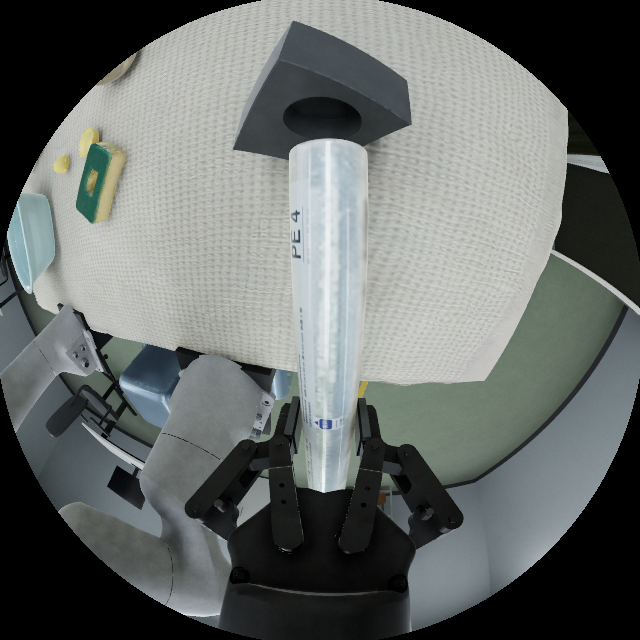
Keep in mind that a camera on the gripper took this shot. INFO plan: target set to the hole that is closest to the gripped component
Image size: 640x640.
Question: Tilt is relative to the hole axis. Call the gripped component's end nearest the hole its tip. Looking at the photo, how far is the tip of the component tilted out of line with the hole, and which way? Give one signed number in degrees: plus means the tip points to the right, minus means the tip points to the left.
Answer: -6°

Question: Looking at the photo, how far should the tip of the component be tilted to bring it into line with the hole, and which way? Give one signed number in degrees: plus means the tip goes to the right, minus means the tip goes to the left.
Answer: 6°

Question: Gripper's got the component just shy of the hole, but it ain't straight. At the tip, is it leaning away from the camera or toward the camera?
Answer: Toward

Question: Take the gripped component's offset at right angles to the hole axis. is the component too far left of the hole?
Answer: no

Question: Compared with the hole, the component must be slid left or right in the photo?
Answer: Left

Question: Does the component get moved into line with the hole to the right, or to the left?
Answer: left
